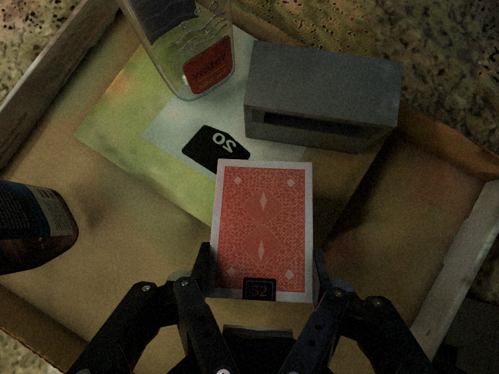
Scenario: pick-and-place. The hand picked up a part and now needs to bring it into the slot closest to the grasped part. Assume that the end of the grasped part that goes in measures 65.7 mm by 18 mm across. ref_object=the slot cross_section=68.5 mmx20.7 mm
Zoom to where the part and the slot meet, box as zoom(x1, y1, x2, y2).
zoom(150, 84, 440, 374)
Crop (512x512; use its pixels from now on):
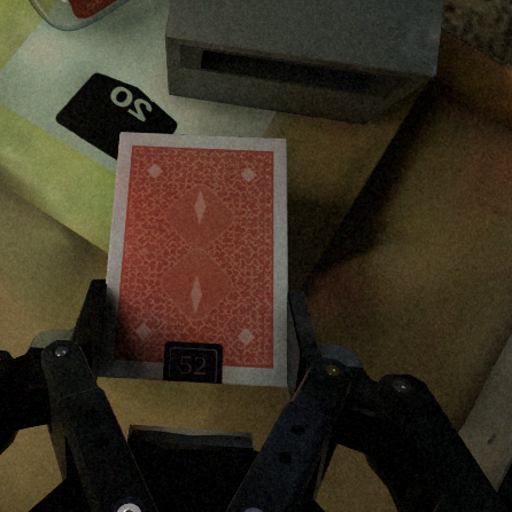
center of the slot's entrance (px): (288,72)
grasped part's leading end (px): (202,142)
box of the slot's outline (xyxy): [200, 49, 387, 93]
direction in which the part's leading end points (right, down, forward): [0.05, -0.95, 0.31]
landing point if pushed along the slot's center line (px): (213,73)

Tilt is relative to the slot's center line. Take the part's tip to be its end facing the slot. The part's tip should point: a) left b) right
b

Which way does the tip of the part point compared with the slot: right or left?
Left

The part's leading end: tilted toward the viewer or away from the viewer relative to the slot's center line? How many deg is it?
10.1° away

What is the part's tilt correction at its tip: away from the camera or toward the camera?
The tip needs 10.1° toward the camera.

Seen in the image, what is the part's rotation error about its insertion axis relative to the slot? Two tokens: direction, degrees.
anticlockwise 1.6

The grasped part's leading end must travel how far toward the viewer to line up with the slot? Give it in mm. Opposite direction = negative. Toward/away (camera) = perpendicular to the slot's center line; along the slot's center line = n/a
12
